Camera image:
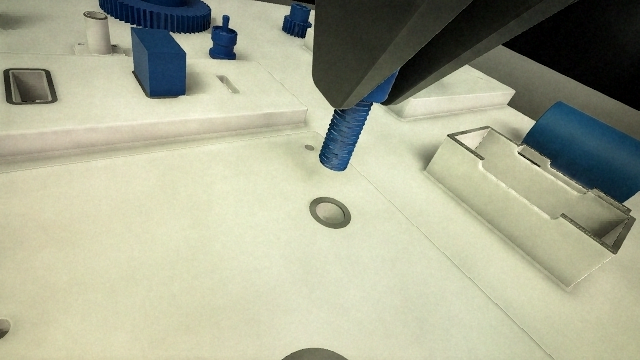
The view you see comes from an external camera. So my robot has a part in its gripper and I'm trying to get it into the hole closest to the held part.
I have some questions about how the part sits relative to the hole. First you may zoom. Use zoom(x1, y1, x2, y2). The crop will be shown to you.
zoom(230, 90, 390, 250)
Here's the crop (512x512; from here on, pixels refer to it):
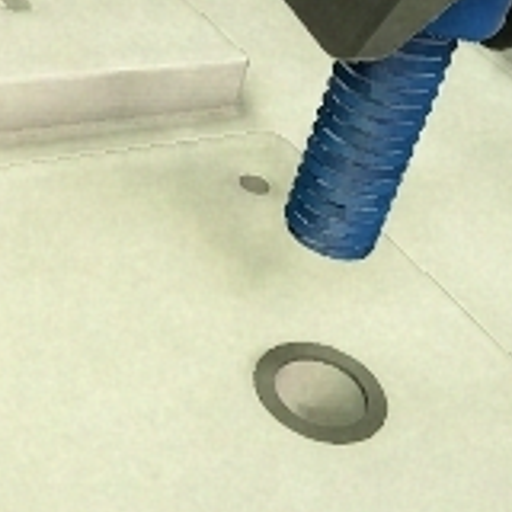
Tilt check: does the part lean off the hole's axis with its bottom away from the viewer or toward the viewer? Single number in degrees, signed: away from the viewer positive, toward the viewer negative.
-2
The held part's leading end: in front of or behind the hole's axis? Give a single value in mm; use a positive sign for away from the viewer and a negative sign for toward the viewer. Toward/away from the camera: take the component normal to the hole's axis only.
1.3
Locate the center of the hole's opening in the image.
(321, 390)
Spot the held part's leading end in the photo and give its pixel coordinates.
(328, 230)
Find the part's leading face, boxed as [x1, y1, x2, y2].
[281, 201, 375, 261]
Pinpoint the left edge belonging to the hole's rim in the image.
(276, 371)
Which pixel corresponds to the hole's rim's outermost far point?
(332, 360)
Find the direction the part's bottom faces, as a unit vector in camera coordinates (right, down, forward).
[-0.28, 0.77, 0.58]
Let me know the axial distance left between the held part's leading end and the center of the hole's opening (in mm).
15.4
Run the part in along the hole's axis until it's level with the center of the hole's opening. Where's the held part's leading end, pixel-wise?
(277, 362)
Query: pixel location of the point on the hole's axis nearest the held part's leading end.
(378, 259)
